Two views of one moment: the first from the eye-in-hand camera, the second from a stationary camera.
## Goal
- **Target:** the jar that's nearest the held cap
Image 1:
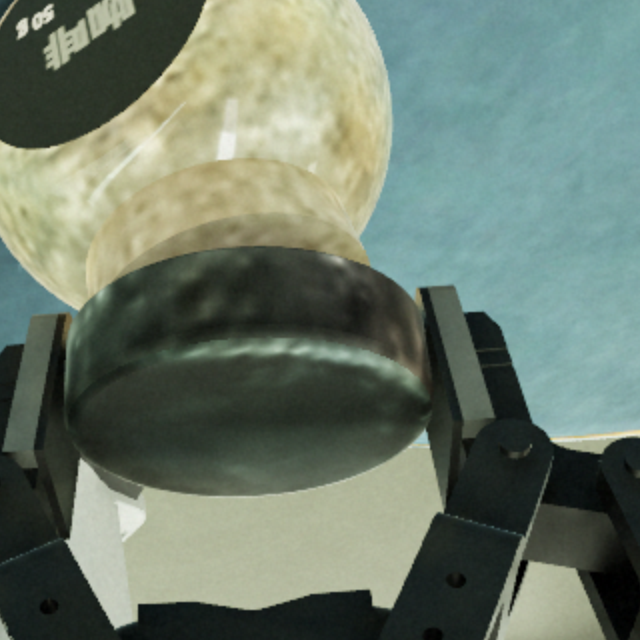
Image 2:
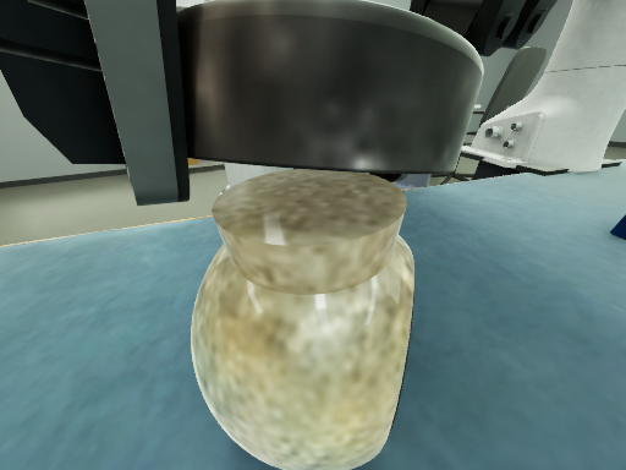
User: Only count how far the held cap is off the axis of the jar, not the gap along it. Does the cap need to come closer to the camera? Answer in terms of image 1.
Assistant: No.
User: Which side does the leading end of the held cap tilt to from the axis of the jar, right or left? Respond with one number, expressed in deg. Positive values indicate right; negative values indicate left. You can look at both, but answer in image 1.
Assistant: 11.4
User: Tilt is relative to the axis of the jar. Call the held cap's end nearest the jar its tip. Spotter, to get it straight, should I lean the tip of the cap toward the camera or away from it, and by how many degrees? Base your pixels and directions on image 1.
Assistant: Away from the camera, 3.1°
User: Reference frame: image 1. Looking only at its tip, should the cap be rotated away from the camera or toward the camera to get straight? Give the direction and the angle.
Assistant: Away from the camera, 3.1°
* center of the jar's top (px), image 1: [234, 312]
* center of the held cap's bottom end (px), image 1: [245, 349]
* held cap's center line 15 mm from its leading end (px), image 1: [250, 423]
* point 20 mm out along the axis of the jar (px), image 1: [260, 400]
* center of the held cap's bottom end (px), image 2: [312, 158]
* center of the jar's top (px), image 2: [309, 192]
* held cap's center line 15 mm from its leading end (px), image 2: [316, 91]
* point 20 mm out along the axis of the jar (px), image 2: [305, 115]
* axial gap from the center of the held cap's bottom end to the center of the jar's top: 10 mm
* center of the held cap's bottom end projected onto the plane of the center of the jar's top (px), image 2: [314, 194]
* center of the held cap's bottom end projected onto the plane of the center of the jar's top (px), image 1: [233, 305]
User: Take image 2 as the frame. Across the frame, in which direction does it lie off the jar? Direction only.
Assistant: right
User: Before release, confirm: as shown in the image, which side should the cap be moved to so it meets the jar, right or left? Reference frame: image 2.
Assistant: Left
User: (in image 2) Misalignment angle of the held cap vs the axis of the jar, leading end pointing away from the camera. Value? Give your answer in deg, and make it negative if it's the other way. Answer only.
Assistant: -10.2
